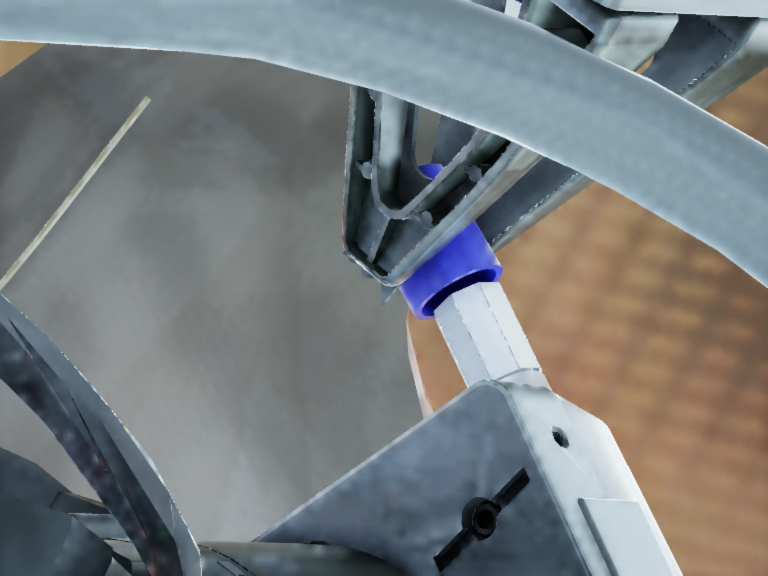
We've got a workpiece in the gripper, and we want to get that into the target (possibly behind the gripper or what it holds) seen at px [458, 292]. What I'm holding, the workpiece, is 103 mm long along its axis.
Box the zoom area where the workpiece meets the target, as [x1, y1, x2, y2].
[400, 260, 530, 390]
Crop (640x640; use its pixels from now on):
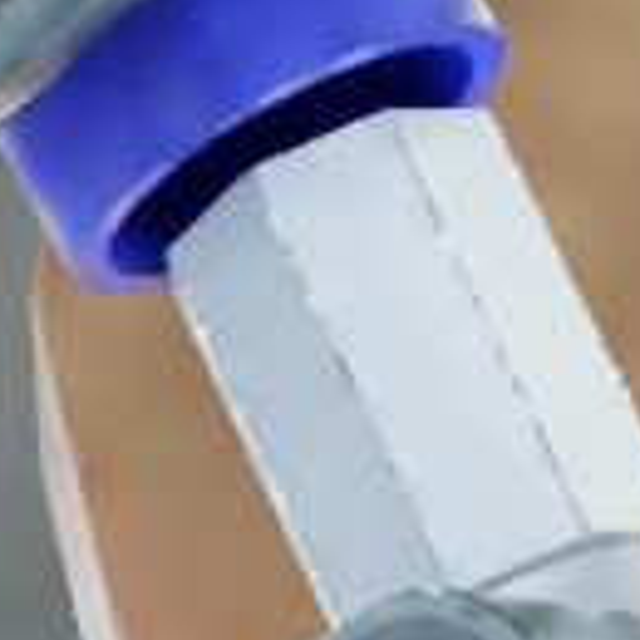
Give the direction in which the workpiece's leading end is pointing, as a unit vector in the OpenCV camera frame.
[-0.39, -0.82, 0.42]
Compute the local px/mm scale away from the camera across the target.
7.6
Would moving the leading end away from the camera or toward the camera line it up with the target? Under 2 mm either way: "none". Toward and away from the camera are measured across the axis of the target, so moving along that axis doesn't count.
none
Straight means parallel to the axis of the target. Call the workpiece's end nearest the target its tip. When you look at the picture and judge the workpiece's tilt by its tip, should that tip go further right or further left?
The tip should go further left.
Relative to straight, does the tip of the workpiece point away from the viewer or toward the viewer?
away
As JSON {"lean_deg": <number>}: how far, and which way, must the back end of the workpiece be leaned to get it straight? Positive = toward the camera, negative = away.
{"lean_deg": -8}
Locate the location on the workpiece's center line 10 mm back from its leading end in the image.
(445, 437)
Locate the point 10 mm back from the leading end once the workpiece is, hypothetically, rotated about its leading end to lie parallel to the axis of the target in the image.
(465, 440)
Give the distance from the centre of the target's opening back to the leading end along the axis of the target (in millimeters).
2.0 mm
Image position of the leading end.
(334, 209)
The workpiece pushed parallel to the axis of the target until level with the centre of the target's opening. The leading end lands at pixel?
(307, 162)
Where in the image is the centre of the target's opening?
(289, 160)
